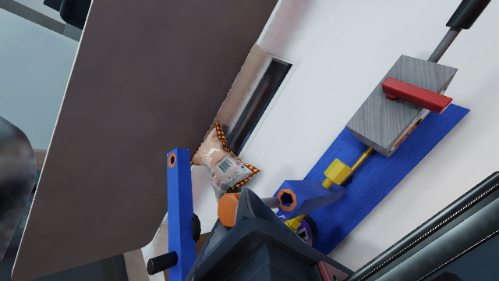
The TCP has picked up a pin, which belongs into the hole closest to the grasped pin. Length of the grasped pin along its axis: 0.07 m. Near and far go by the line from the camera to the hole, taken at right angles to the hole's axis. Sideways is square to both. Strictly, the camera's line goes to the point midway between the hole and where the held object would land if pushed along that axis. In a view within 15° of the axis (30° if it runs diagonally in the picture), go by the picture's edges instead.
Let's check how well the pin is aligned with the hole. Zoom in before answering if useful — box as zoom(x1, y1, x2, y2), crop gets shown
zoom(240, 140, 340, 240)
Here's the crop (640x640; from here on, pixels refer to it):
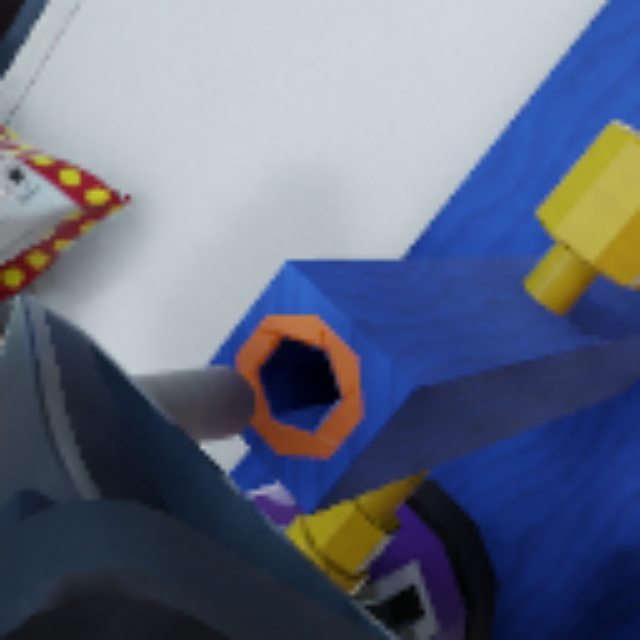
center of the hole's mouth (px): (297,384)
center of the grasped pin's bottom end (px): (237,399)
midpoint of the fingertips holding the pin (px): (8,391)
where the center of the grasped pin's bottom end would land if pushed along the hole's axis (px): (257,395)
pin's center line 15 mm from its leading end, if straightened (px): (183,410)
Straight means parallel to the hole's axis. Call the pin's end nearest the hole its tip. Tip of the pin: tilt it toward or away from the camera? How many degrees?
Toward, 4°
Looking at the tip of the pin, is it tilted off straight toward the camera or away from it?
Away
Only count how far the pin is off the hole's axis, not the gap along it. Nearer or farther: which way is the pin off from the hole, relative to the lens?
Farther
